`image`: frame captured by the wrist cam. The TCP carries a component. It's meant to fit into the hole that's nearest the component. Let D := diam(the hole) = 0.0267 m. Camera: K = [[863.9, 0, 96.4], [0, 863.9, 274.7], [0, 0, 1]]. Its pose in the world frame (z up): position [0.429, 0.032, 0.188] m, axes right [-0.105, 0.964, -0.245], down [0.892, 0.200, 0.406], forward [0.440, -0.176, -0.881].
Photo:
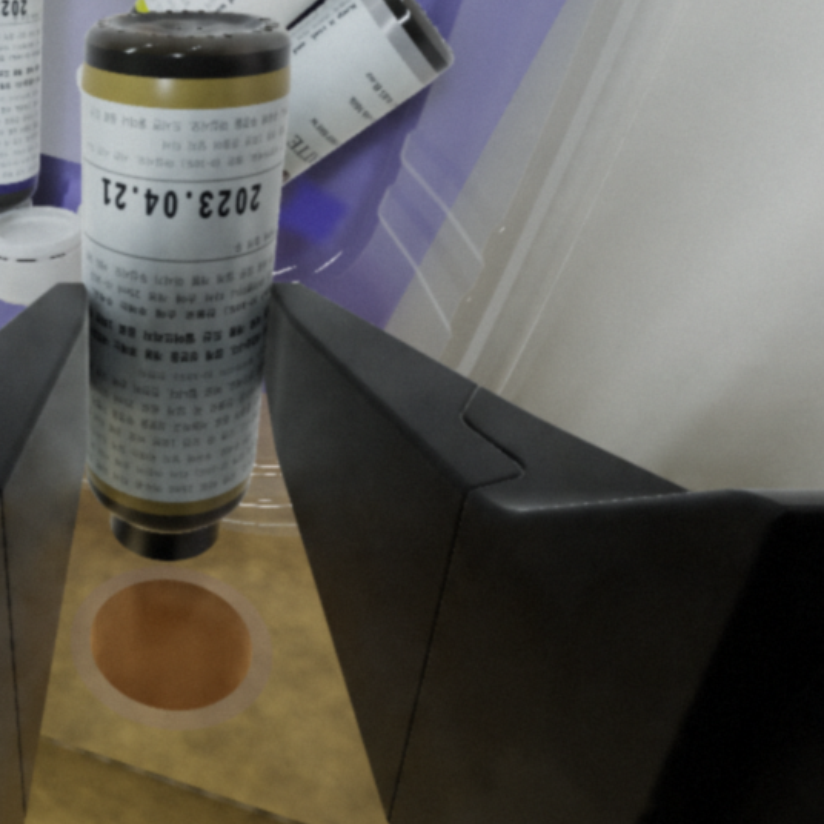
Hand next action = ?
Shift the component 0.19 cm right and 0.63 cm to the far side. Then push it straight in.
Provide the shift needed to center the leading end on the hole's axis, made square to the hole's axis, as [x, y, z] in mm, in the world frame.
[-0.1, 1.1, -6.5]
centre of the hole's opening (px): [170, 639]
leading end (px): [165, 521]
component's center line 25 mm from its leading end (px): [172, 372]
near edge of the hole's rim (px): [166, 709]
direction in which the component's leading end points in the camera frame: [0.00, 0.91, 0.42]
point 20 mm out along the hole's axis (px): [176, 545]
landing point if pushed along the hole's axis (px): [156, 669]
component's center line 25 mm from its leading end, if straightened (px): [174, 372]
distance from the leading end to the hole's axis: 0.66 cm
